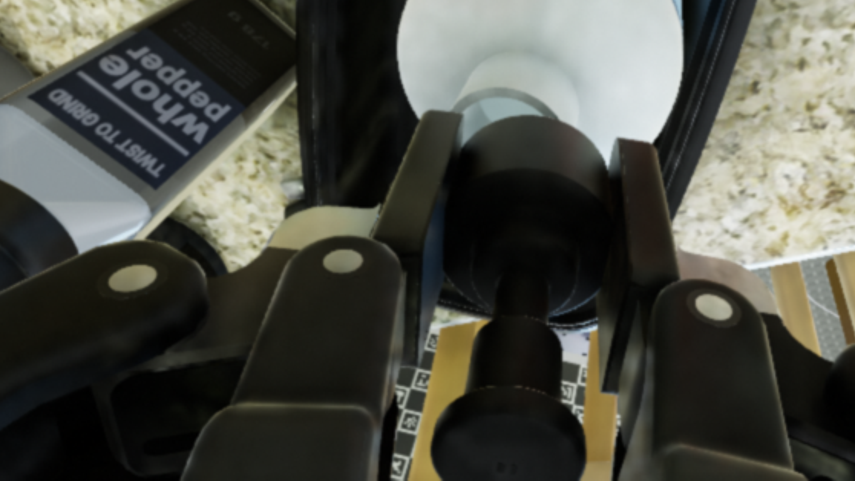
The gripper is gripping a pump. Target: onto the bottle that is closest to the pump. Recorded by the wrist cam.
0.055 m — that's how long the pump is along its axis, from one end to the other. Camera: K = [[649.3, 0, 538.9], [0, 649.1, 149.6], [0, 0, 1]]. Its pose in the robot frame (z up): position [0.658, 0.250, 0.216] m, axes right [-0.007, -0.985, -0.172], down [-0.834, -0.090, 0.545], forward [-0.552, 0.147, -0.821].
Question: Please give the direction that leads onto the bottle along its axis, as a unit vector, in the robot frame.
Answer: [0.00, 0.00, -1.00]
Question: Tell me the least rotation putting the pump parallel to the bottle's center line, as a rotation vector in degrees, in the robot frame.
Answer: [-8, -6, 0]
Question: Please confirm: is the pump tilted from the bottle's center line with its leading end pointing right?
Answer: no
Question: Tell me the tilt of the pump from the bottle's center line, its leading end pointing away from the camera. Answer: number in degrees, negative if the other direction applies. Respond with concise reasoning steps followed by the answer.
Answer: If it were straight, the pump would be seen about 38° from end-on
It's seen about 31° from end-on
Its back end leans 38 - 31 = 7° toward the camera, so its leading end points away from the camera
Answer: 7
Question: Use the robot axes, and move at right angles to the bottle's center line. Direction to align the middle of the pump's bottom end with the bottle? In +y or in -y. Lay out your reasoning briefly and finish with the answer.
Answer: Move right ≈ -6.8 mm, along [-0.30, -0.95, 0.00]
Move away from the camera ≈ 0.0 mm, along [-0.95, 0.30, 0.00]
y: -6.8 × -0.95 + 0.0 × 0.3 = 6.5 mm
Answer: +y
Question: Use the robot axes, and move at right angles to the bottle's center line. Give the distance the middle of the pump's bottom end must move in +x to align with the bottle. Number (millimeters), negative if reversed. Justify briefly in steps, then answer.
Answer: Move right ≈ -6.8 mm, along [-0.30, -0.95, 0.00]
Move away from the camera ≈ 0.0 mm, along [-0.95, 0.30, 0.00]
x: -6.8 × -0.3 + 0.0 × -0.95 = 2.0 mm
Answer: 2.0
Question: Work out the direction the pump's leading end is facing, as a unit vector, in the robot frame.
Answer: [-0.10, 0.14, -0.98]
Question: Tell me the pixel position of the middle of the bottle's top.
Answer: (505, 144)
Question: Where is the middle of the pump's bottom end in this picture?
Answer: (530, 184)
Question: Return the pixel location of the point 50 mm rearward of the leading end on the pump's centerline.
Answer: (510, 420)
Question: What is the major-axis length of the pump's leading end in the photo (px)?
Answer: 157 px
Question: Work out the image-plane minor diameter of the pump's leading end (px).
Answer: 134 px
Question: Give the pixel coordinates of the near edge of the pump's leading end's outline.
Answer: (554, 116)
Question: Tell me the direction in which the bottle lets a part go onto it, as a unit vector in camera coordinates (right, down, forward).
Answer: [0.17, -0.54, 0.82]
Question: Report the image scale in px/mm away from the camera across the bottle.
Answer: 4.3
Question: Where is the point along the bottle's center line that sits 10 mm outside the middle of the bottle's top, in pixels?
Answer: (492, 175)
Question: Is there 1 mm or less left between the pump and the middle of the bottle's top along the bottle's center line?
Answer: no
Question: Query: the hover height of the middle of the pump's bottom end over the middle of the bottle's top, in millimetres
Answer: 8.8 mm
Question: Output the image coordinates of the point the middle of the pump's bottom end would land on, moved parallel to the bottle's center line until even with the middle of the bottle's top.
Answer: (539, 157)
